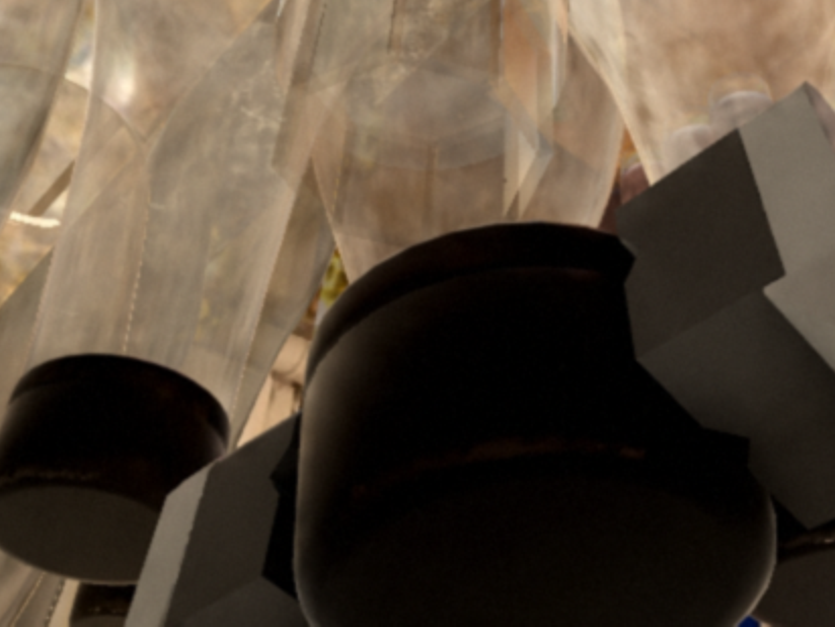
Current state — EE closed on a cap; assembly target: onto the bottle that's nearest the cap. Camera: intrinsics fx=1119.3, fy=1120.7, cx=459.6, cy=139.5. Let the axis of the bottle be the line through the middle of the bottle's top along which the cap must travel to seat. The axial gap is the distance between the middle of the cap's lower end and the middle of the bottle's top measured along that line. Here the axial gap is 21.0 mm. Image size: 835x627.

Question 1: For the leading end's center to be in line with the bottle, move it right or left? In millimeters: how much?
left, 9 mm
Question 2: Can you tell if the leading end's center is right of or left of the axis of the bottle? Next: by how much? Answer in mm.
right, 9 mm
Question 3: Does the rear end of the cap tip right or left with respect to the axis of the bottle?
right
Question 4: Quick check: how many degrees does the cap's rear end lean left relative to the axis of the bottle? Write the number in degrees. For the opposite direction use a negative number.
-5.2
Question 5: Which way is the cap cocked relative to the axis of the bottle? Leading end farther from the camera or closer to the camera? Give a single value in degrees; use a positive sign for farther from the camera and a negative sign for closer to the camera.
5.3
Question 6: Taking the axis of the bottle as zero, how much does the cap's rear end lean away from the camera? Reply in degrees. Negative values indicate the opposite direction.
-5.3
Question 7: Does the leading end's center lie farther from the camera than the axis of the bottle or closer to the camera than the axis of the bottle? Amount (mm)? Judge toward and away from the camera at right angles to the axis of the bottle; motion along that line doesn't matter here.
0 mm
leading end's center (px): [512, 370]
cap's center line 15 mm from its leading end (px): [535, 558]
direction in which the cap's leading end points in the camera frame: [-0.06, -0.62, 0.78]
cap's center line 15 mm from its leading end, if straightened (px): [511, 569]
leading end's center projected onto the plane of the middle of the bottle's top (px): [513, 167]
